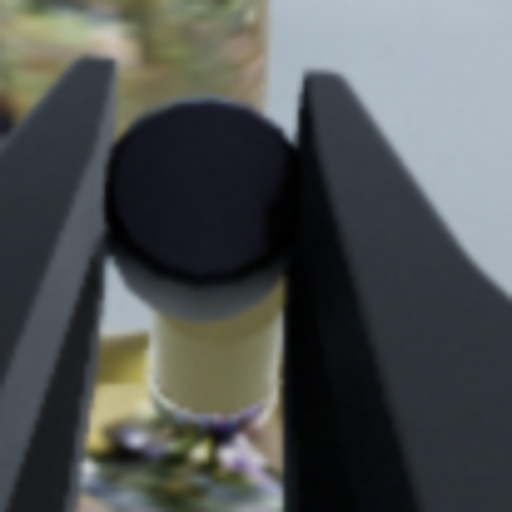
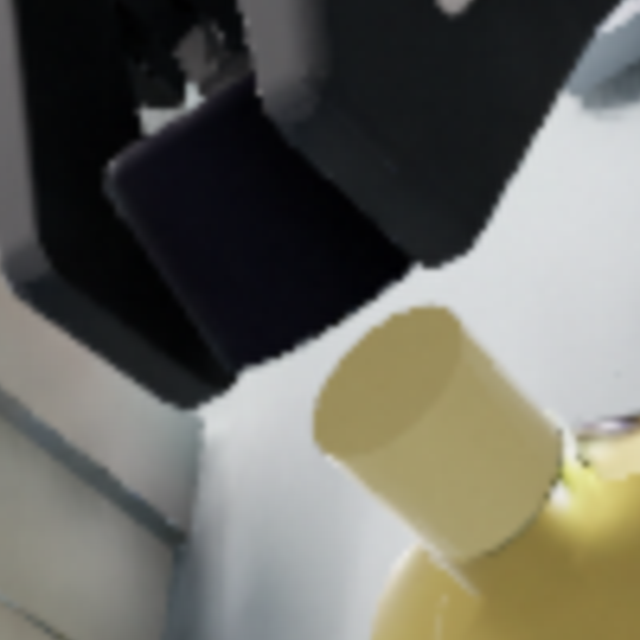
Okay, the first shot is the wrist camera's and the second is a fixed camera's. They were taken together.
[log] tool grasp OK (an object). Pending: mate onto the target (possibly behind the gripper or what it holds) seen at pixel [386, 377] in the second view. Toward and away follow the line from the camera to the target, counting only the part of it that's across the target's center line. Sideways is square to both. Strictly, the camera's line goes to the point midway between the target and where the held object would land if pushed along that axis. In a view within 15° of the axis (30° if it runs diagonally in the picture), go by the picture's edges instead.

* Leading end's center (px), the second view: [343, 302]
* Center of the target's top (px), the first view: [219, 287]
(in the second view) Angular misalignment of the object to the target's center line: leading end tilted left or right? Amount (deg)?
Left, 11 degrees
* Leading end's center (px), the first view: [201, 234]
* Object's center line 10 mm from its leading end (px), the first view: [203, 201]
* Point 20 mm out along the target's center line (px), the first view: [227, 130]
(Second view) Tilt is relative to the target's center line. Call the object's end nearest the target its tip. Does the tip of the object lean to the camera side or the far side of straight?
It leans to the camera side, by 21°.
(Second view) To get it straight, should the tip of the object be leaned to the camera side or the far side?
Lean it 21° to the far side.
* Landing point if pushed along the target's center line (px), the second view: [408, 370]
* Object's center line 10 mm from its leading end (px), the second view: [249, 160]
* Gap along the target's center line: 6.7 mm
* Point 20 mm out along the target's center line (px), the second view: [169, 158]
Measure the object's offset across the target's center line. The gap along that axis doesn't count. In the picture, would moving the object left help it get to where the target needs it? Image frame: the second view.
Yes
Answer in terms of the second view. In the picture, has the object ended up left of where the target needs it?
No
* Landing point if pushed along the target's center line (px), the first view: [199, 282]
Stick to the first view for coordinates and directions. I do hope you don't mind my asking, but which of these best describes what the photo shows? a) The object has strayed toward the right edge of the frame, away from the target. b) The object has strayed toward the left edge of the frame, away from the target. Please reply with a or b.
b
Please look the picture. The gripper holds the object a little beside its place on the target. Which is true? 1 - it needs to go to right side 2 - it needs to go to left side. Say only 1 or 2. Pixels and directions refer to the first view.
1
